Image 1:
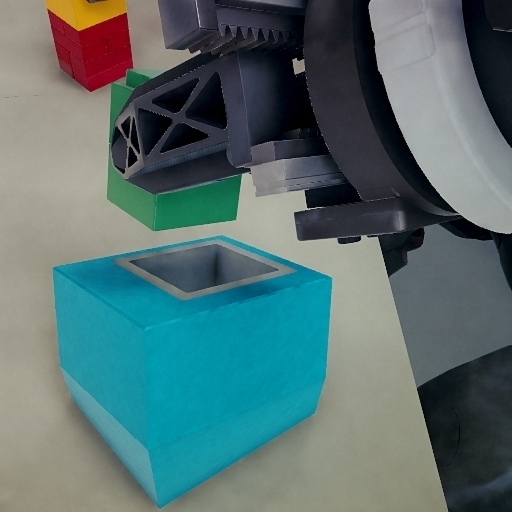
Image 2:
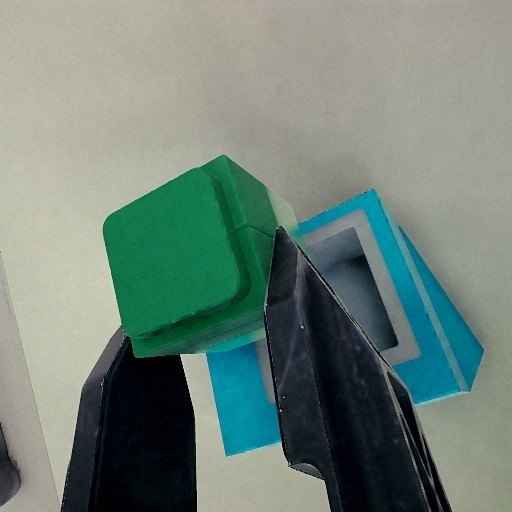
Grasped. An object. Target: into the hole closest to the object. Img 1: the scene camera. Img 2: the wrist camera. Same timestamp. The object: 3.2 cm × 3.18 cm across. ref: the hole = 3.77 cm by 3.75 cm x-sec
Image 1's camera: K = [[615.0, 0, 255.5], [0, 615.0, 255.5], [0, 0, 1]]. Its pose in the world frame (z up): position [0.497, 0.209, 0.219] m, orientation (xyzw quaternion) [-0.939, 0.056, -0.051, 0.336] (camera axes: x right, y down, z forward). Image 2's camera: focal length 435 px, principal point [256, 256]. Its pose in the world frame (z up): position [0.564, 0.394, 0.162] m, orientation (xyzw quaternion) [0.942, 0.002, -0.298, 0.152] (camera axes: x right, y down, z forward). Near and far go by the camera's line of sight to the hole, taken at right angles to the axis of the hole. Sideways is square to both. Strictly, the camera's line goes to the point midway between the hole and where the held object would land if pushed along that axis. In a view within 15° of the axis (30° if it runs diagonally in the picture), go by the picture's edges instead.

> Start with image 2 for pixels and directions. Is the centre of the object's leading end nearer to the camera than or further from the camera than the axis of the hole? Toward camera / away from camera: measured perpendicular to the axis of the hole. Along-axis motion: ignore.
Further
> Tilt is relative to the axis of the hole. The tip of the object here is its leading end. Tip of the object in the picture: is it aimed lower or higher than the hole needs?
higher
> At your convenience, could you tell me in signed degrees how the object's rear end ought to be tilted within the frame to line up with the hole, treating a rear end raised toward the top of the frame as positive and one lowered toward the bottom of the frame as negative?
+4°
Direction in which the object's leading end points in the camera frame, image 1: [-0.13, 0.91, 0.38]
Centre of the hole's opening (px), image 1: [203, 265]
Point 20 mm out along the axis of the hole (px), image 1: [203, 208]
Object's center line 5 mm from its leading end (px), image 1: [172, 195]
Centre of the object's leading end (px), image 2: [258, 278]
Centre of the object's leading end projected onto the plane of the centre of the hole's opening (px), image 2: [286, 292]
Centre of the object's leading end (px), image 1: [171, 209]
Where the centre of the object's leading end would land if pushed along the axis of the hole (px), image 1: [171, 263]
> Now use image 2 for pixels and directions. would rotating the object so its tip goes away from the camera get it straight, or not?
no
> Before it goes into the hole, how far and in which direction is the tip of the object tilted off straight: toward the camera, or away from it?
7° away from the camera
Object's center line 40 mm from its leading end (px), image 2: [173, 255]
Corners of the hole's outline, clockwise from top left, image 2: [249, 273], [353, 225], [400, 345], [277, 385]
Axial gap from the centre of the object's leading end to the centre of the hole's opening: 19.1 mm
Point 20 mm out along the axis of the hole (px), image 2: [288, 292]
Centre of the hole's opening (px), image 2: [316, 305]
